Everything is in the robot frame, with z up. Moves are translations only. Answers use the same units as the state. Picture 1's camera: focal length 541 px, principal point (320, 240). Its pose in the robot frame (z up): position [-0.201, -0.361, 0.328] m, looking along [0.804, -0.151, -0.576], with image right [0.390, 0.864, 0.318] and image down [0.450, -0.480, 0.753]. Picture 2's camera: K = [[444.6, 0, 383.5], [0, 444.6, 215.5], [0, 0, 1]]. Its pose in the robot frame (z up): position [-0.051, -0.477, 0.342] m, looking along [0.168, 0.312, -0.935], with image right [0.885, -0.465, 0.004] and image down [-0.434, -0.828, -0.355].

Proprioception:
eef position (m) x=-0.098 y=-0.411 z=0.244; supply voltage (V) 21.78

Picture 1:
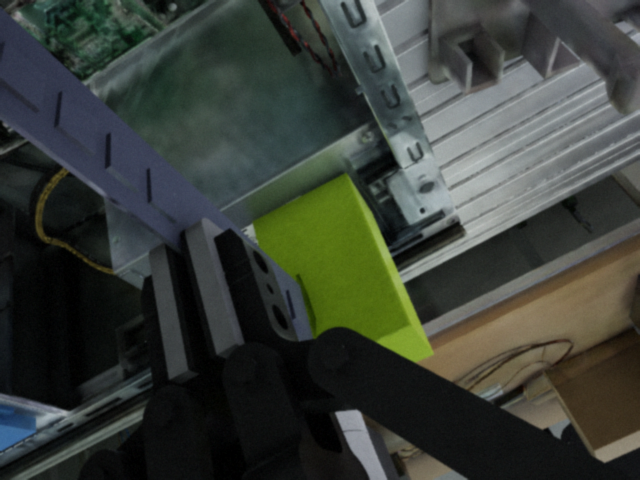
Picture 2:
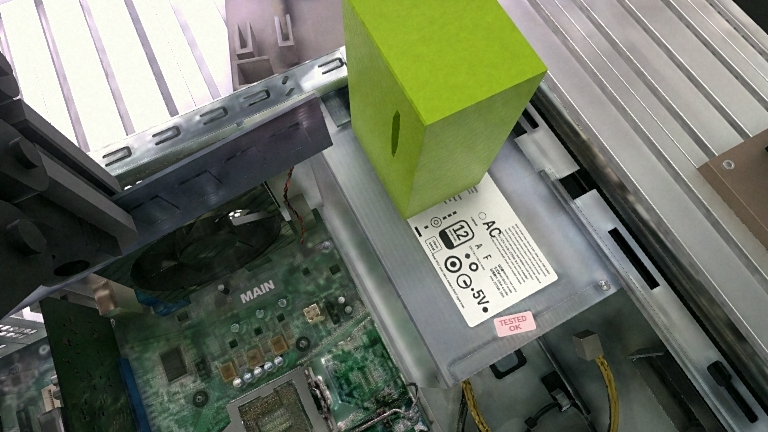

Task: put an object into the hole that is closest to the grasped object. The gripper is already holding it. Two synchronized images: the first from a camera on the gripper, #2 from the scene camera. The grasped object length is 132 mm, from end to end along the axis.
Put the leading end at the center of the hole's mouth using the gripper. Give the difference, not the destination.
x=0.021 y=-0.004 z=-0.017
